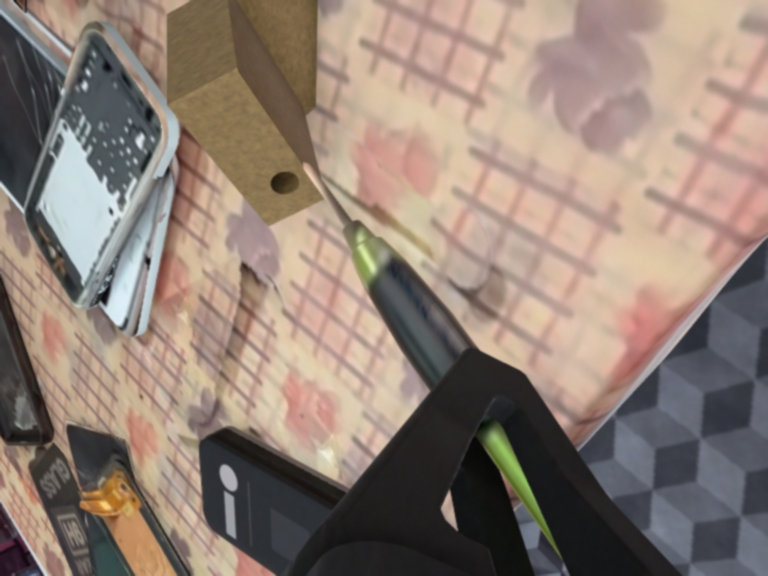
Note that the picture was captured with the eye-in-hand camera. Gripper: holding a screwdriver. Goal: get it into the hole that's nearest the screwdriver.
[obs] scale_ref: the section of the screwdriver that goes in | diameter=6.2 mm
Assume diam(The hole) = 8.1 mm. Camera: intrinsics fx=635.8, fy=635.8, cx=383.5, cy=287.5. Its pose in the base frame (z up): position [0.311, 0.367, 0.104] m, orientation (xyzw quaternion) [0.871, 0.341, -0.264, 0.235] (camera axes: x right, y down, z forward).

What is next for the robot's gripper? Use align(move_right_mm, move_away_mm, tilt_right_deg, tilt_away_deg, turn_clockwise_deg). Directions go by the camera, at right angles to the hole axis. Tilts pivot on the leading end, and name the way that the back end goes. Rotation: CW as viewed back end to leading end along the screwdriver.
align(-6.3, 7.4, -18, -8, 0)
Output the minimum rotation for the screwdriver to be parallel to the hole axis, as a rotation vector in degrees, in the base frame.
[1, -19, -2]
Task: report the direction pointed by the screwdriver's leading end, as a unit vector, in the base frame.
[-0.98, -0.05, -0.20]
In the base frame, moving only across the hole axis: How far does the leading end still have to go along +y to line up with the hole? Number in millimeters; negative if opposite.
-10
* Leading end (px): [303, 162]
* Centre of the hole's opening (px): [284, 183]
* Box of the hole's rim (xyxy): [270, 171, 299, 194]
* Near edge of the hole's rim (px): [282, 171]
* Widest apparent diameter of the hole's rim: 29 px
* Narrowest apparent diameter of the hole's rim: 22 px
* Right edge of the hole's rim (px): [299, 180]
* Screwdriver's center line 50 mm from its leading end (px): [399, 294]
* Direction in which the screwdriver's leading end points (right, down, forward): [-0.51, -0.72, 0.47]
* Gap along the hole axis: 2 mm
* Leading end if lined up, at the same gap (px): [285, 187]
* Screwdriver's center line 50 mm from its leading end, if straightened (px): [335, 298]
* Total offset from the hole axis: 10 mm
